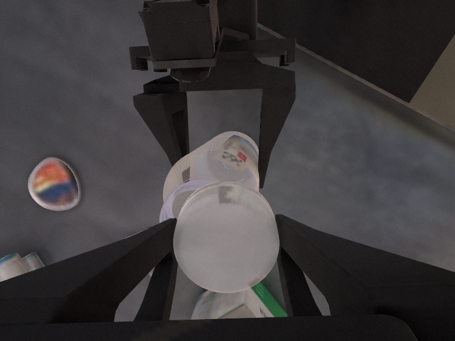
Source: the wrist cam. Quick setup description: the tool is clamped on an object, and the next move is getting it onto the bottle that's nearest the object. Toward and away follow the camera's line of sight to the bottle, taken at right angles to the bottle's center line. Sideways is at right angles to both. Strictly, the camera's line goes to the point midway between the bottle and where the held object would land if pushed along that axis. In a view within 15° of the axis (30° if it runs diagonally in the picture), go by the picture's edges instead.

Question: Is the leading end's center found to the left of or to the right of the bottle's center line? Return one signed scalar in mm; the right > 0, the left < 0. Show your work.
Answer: Leading end at (226, 226), bottle at (195, 224)
Gap along the axis ≈ 5.8 mm
Pushed straight on, it lands at (228, 221)
Its miss has a component of 28.8 px to the right
Scale that way ≈ 2.19 px/mm
Offset = 28.8 / 2.19 = 13.2 mm
Final answer: 13.2
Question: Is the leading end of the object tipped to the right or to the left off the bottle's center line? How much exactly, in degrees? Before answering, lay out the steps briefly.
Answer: Leading end at (226, 226)
20 mm back along its center line: (226, 247)
If it were straight, that would be at (220, 247)
The difference has a component of 4.9 px to the right
At about 2.72 px/mm, that's 4.9 / 2.72 = 1.8 mm
Its rear end leans asin(1.8 / 20) = 5° that way, so its leading end points to the left
Final answer: 5° left
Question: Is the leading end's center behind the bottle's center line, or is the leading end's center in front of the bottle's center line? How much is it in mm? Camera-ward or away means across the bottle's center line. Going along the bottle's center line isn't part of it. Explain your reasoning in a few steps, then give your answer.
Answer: Leading end at (226, 226), bottle at (195, 224)
Gap along the axis ≈ 5.8 mm
Pushed straight on, it lands at (228, 221)
Its miss has a component of 15.1 px toward the viewer
Scale that way ≈ 2.04 px/mm
Offset = 15.1 / 2.04 = 7.4 mm
Final answer: 7.4 mm in front
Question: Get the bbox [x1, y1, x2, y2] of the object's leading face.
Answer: [178, 179, 274, 270]
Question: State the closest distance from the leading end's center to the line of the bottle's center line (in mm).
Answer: 15.1
